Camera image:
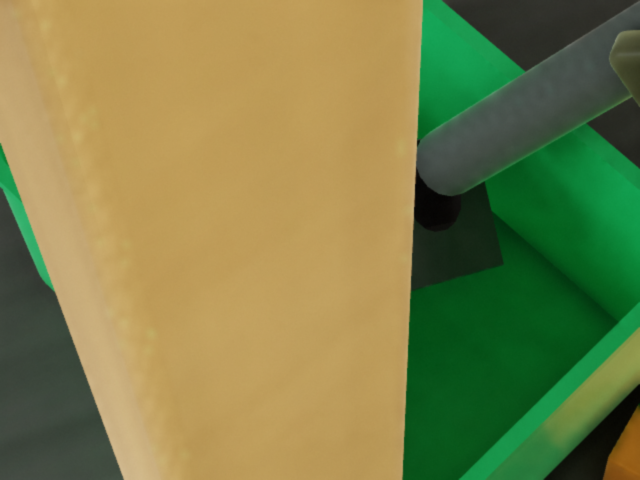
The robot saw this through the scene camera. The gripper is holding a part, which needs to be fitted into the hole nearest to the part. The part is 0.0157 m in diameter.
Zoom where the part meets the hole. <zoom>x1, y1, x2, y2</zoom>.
<zoom>320, 30, 610, 320</zoom>
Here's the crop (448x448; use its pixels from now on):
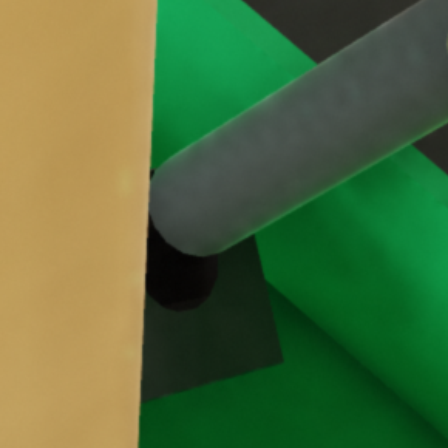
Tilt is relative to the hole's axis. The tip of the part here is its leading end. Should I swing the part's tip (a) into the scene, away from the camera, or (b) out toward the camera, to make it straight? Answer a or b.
b
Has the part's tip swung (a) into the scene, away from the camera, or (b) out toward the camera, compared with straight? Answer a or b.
a
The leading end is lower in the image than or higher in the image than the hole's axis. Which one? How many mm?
Higher, 6 mm
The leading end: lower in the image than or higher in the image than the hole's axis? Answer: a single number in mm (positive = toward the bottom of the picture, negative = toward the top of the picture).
-6
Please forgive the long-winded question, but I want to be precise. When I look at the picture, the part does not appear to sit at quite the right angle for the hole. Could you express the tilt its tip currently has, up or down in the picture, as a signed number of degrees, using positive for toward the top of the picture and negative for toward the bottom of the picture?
-10°
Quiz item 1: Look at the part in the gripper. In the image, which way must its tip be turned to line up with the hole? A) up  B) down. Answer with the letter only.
A
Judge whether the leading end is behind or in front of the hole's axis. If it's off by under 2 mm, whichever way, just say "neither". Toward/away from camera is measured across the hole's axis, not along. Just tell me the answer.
neither
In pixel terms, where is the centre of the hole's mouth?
x=175, y=255
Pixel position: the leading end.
x=189, y=208
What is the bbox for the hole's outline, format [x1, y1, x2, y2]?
[132, 197, 218, 312]
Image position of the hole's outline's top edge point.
x=163, y=198
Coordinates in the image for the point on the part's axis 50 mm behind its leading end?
x=369, y=100
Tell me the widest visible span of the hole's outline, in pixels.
115 px
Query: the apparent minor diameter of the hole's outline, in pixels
83 px
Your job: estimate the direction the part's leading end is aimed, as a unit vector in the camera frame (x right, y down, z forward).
[-0.46, 0.27, 0.85]
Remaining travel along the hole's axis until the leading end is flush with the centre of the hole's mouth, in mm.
6 mm
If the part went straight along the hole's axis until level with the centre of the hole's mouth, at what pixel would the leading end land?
x=162, y=214
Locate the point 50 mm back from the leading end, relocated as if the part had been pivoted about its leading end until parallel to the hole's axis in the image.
x=430, y=154
